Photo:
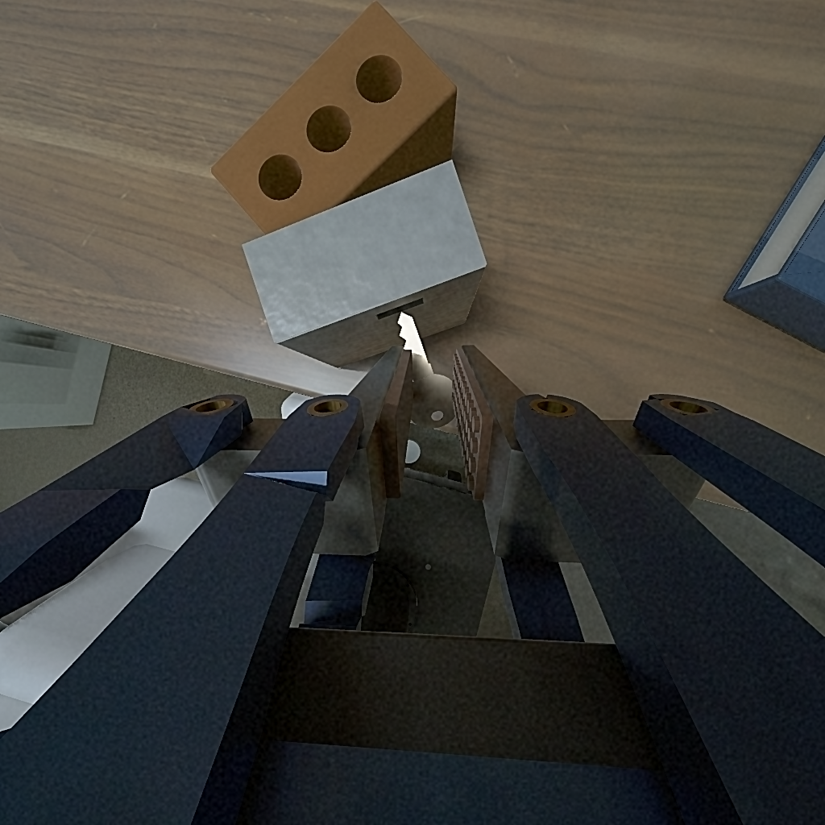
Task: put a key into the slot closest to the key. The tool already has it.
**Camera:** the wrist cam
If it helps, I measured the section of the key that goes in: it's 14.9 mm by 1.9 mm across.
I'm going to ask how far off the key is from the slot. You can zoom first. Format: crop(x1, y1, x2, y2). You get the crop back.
crop(320, 260, 540, 480)
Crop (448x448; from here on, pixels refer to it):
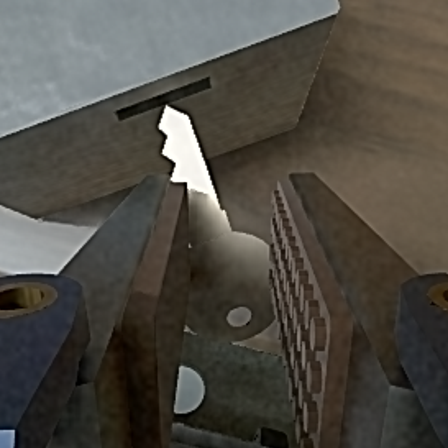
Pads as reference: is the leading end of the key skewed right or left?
left
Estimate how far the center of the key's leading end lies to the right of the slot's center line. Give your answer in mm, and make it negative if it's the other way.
0.4
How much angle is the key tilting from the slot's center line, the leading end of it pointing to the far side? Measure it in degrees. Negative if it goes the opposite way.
-8
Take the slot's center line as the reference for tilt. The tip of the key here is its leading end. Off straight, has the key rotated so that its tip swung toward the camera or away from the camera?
Toward the camera
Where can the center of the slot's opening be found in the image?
[163, 99]
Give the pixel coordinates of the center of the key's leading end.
[167, 106]
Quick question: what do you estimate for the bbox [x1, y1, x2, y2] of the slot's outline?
[113, 76, 211, 121]
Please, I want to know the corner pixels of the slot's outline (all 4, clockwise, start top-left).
[113, 111], [210, 76], [211, 87], [119, 121]
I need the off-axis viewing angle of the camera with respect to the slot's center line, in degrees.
69°
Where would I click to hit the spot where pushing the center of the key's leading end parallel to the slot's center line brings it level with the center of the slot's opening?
[165, 98]
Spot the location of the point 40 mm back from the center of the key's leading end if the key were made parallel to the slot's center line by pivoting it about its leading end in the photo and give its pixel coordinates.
[237, 314]
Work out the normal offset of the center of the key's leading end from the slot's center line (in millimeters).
0.4 mm
